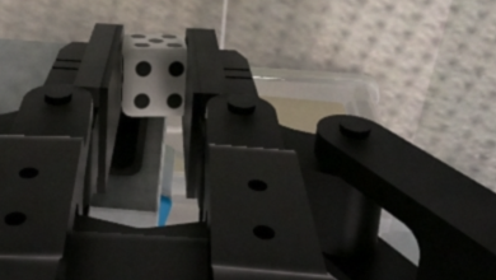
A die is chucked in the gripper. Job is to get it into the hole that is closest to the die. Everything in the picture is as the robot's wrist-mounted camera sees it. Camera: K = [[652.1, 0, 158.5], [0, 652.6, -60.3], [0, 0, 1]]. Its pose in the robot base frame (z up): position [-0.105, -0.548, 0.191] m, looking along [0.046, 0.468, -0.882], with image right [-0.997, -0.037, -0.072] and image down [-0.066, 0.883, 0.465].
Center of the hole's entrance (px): (94, 132)
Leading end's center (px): (152, 106)
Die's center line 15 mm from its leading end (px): (155, 44)
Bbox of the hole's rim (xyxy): [41, 99, 142, 169]
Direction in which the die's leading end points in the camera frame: [-0.05, 0.99, 0.12]
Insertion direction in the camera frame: [-0.03, 0.88, 0.47]
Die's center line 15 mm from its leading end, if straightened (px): (154, 55)
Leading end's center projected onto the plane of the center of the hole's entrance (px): (151, 124)
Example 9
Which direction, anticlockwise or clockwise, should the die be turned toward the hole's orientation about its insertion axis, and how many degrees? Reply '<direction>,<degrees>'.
clockwise,11.9
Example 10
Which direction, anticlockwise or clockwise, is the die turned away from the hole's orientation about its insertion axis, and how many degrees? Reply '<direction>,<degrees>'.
anticlockwise,11.9
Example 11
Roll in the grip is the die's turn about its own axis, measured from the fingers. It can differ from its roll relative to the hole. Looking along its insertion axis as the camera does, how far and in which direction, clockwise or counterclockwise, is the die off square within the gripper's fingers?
It's 9.2° counterclockwise off square in the fingers.
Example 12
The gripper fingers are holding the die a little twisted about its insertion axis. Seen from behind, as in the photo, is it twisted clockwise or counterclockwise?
Counterclockwise
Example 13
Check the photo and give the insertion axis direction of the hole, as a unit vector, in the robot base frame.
[-0.01, 1.00, 0.00]
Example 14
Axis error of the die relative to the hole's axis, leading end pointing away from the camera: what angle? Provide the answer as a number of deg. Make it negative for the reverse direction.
-21.1
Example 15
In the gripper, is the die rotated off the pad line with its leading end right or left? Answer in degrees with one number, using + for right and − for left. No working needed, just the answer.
-0.1
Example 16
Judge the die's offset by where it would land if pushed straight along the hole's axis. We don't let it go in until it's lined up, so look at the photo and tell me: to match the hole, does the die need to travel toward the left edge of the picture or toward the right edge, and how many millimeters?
Toward the left edge, 14 mm
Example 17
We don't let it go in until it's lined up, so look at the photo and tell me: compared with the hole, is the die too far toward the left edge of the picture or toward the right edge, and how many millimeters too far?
Toward the right edge, 14 mm
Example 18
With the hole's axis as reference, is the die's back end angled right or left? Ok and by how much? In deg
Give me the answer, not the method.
Right, 2.3 degrees
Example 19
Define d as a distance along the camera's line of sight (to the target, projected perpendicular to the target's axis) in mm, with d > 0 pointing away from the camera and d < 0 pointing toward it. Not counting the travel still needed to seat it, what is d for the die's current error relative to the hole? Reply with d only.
3
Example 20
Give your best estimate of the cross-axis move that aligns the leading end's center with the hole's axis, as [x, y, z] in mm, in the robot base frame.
[13.3, 0.1, 4.1]
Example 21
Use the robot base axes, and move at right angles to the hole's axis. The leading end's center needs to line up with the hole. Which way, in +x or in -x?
+x
